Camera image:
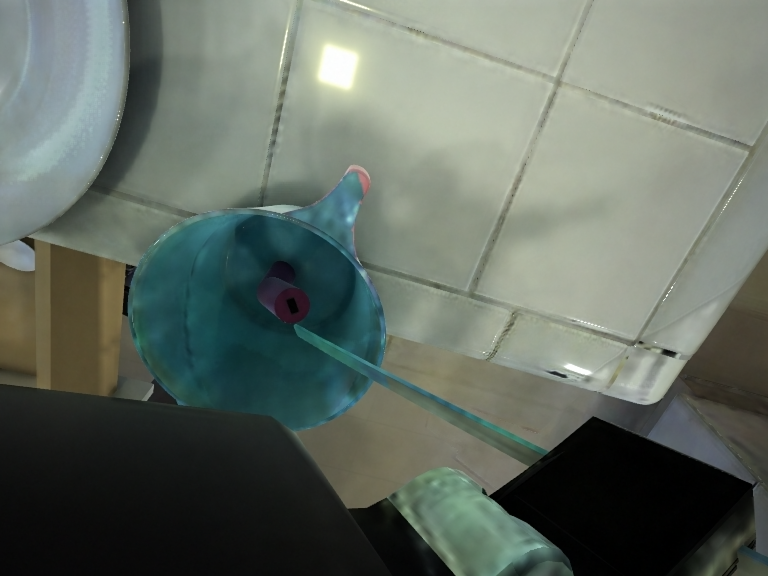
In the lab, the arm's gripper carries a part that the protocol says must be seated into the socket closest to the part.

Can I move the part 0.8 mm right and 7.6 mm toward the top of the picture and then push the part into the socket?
Not yet. Swing the part's rear end 6° left, pivoting on its leading end. Then make that move, and push it straight in.
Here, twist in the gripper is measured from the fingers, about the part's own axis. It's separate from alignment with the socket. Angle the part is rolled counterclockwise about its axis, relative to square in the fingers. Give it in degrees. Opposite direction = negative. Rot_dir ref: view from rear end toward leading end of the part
2
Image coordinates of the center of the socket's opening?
(292, 305)
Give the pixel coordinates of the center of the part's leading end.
(296, 329)
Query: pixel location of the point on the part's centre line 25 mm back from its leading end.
(325, 344)
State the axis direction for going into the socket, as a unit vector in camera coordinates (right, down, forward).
[-0.44, -0.14, 0.89]
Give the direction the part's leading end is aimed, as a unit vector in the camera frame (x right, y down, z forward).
[-0.53, -0.11, 0.84]
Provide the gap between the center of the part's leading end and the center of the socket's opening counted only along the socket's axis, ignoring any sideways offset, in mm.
7.8
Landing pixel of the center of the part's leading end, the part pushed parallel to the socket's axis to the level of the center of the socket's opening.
(291, 325)
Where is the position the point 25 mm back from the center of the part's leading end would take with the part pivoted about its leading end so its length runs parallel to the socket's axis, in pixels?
(317, 346)
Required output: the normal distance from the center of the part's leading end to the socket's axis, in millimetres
7.6
